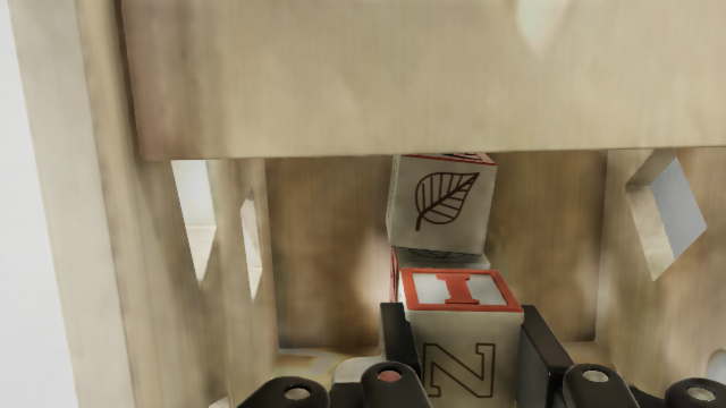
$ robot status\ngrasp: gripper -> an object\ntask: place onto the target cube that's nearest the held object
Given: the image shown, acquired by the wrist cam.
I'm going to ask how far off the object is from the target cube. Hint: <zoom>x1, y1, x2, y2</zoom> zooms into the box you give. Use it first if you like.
<zoom>320, 168, 560, 408</zoom>
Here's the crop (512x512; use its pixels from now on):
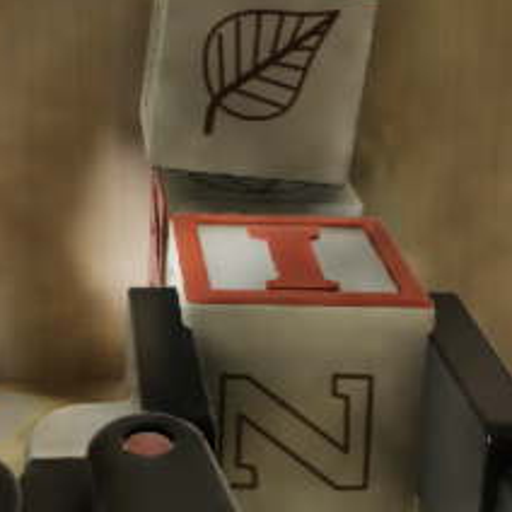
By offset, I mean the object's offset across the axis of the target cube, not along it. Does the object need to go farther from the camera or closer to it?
Farther from the camera, by 3.5 mm.
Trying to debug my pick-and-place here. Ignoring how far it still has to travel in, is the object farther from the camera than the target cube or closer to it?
Closer
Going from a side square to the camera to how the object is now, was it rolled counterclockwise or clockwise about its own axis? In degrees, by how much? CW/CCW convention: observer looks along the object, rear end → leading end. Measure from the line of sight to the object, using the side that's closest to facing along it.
Clockwise, 20°
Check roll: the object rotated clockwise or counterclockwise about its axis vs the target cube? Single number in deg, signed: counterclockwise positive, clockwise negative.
0
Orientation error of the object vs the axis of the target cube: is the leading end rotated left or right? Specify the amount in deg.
0°
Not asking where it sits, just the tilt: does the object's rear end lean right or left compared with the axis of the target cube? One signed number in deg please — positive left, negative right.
0
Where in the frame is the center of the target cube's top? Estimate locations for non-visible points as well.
x=259, y=296
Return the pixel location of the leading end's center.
x=269, y=316
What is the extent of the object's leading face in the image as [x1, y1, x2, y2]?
[160, 210, 382, 416]
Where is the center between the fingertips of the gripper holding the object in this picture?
x=285, y=363
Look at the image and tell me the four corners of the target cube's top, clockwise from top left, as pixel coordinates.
x=162, y=201, x=367, y=205, x=353, y=387, x=155, y=384
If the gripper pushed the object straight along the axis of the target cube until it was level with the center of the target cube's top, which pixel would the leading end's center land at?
x=256, y=275
